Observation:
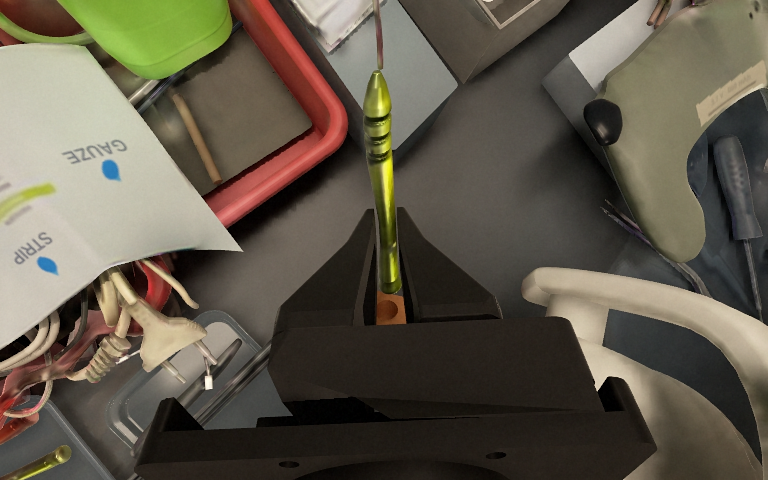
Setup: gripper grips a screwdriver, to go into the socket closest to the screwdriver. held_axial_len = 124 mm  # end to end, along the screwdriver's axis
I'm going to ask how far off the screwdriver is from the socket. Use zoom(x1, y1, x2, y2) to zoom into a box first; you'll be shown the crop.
zoom(310, 190, 470, 350)
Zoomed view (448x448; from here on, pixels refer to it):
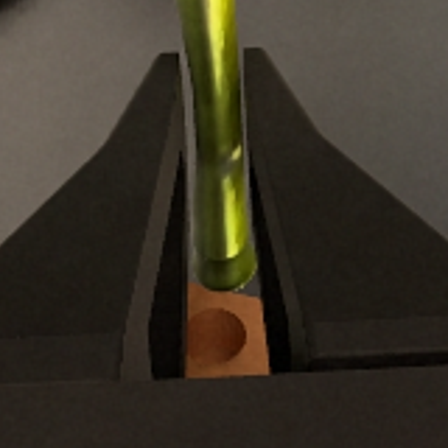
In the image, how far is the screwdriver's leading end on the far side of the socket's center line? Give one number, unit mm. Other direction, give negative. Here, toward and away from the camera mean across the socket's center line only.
-1.7
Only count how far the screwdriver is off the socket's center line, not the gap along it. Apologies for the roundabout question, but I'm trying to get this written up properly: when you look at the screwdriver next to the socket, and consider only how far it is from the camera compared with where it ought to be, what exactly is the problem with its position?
It's too close to the camera
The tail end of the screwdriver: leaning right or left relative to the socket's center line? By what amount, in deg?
0°
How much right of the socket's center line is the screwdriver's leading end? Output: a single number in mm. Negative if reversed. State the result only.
2.8
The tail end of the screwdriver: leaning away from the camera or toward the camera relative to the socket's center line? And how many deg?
away, 4°
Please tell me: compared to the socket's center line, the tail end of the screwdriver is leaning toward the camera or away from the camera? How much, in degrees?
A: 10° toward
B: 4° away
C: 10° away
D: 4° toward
B
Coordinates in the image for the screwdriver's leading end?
x=224, y=270
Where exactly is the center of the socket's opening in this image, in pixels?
x=213, y=335
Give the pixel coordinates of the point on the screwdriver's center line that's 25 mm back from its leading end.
x=215, y=163
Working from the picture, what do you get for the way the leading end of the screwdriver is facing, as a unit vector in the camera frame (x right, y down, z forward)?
[0.06, 0.73, 0.68]
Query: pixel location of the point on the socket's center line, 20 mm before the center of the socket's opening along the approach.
x=207, y=270
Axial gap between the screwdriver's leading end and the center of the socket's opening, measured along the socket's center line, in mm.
21.7 mm
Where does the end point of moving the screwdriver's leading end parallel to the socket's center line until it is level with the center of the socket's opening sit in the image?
x=229, y=342
